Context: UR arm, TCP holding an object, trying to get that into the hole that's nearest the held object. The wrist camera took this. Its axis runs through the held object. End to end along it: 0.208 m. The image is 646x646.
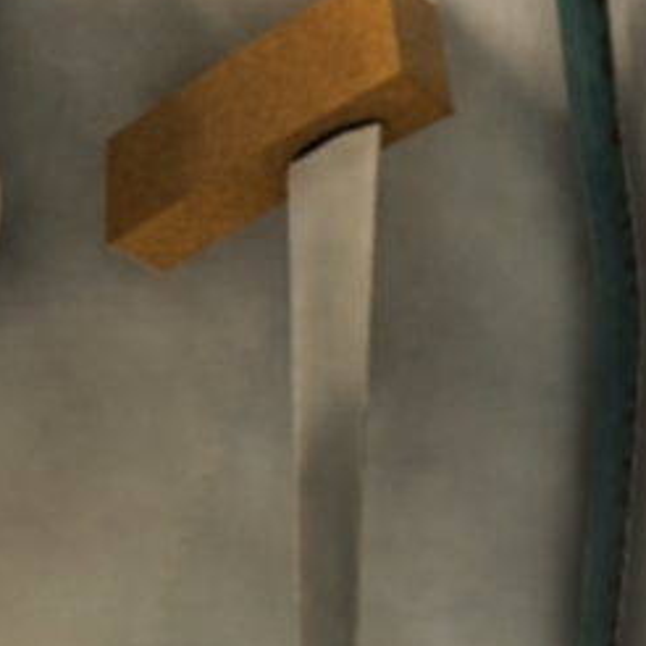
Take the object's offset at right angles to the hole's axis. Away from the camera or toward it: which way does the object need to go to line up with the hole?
away

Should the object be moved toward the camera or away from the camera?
away from the camera
